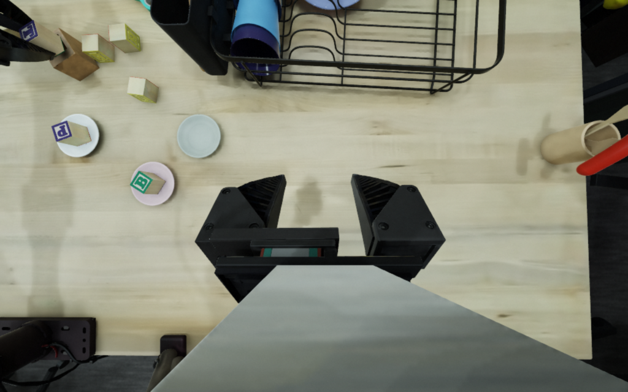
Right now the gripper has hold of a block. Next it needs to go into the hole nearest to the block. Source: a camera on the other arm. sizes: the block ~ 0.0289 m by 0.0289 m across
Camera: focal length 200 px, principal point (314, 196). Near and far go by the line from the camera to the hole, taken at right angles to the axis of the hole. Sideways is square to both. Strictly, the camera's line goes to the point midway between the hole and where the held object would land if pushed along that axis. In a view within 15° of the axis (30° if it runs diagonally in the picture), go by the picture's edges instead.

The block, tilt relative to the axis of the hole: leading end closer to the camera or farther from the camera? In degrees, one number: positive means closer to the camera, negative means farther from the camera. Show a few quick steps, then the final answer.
If it were straight, the block would be seen about 58° from end-on
It's seen about 65° from end-on
Its tail end leans 65 - 58 = 7° farther from the camera, so its leading end points closer to the camera
=> 7
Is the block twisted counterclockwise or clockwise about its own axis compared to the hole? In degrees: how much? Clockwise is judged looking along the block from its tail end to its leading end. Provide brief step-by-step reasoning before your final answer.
Across its leading end, its midline runs from (49, 52) to (62, 44)
Matched to the hole, that would run from (49, 53) to (62, 42)
So it's rolled about 10° clockwise
=> Clockwise, 10°
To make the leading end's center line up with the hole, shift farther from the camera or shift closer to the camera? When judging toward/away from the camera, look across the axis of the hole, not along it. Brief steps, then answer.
Leading end at (55, 48), hole at (55, 46)
Gap along the axis ≈ 9.4 mm
Pushed straight in, it lands at (63, 52)
Its miss has a component of 10.2 px closer to the camera
Scale that way ≈ 0.56 px/mm
Offset = 10.2 / 0.56 = 18.2 mm
=> Farther
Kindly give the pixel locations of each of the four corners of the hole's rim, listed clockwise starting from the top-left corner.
(43, 43), (57, 33), (67, 48), (52, 58)
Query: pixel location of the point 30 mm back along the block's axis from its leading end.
(27, 32)
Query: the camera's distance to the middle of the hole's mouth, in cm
61.4 cm
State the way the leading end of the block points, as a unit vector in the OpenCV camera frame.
[0.13, 0.08, 0.99]
